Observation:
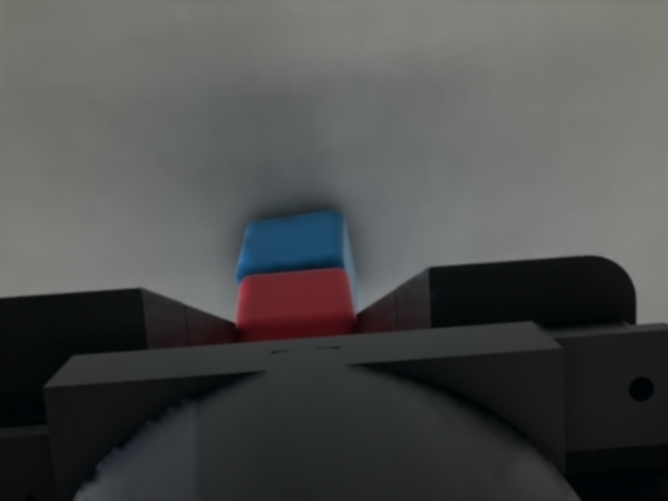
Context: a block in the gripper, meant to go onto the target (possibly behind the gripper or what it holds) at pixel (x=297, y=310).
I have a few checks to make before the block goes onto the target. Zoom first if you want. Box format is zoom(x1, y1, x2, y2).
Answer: zoom(180, 170, 430, 420)
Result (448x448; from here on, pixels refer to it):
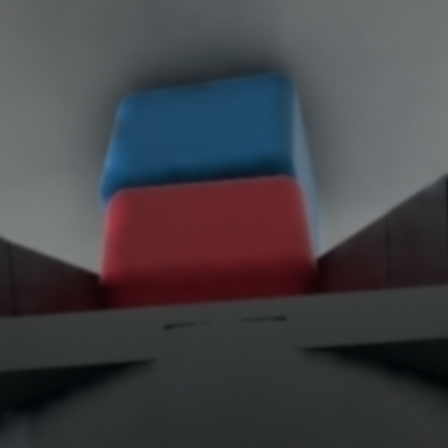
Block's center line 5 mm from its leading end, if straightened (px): (210,289)
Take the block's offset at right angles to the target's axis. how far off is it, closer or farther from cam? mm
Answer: closer, 1.8 mm
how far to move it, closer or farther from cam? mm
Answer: farther, 1.8 mm
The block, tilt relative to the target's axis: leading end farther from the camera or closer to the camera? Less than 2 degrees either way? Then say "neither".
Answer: Farther
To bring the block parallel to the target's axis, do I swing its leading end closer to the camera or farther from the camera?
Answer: Closer
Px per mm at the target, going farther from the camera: 6.0
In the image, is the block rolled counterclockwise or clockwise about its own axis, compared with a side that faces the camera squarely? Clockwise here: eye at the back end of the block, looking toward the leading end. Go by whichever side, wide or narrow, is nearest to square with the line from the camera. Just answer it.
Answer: Counterclockwise
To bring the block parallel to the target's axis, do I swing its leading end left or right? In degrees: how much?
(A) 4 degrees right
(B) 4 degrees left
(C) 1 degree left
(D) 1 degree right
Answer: A
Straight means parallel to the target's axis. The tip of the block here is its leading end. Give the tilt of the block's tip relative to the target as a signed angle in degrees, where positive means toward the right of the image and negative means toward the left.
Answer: -4°
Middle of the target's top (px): (210,252)
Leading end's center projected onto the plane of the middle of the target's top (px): (214,242)
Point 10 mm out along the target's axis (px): (205,297)
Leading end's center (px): (212,266)
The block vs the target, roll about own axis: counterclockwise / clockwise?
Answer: Clockwise
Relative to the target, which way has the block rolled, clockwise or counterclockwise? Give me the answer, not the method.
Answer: Clockwise
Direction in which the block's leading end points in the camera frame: [-0.06, -0.40, 0.92]
